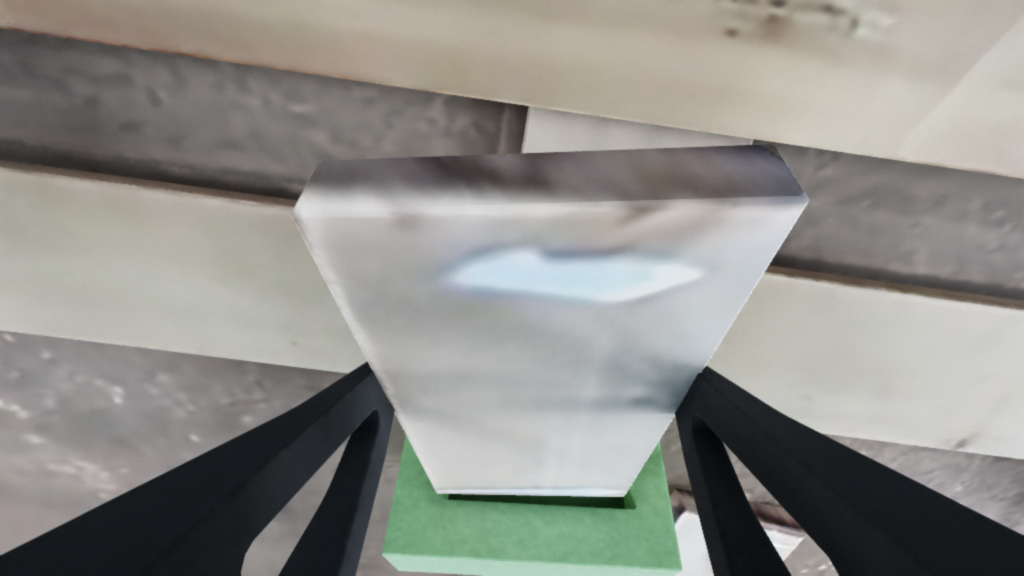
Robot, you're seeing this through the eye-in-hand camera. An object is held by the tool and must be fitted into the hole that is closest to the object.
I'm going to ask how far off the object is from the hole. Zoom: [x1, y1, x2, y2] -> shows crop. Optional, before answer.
[240, 46, 770, 576]
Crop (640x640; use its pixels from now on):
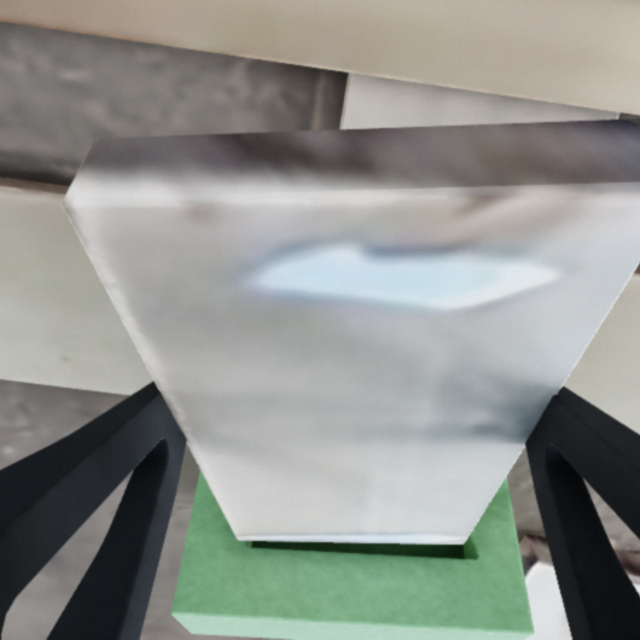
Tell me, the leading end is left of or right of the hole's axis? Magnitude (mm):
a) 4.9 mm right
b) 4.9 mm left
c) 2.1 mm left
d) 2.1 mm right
b
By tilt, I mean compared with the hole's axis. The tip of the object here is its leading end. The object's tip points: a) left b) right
b
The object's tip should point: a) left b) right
a
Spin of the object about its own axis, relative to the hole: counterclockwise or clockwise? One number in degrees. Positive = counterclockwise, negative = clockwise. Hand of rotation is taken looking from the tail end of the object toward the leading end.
1
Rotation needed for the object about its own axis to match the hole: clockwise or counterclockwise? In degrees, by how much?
1° clockwise
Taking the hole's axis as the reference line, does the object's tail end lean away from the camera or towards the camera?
Towards
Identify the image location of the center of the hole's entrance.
(361, 526)
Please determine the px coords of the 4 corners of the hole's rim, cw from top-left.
(251, 494), (472, 506), (479, 560), (244, 547)
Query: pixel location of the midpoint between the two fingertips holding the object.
(353, 394)
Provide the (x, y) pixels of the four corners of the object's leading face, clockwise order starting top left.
(242, 498), (457, 502), (462, 546), (236, 541)
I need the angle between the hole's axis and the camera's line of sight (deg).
17
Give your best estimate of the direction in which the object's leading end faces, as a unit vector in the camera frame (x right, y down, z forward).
[0.03, 0.64, 0.77]
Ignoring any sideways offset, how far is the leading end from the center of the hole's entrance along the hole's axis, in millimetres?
5.1 mm
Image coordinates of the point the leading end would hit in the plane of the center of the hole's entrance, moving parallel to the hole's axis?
(347, 526)
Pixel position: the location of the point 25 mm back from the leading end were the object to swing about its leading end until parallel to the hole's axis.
(353, 496)
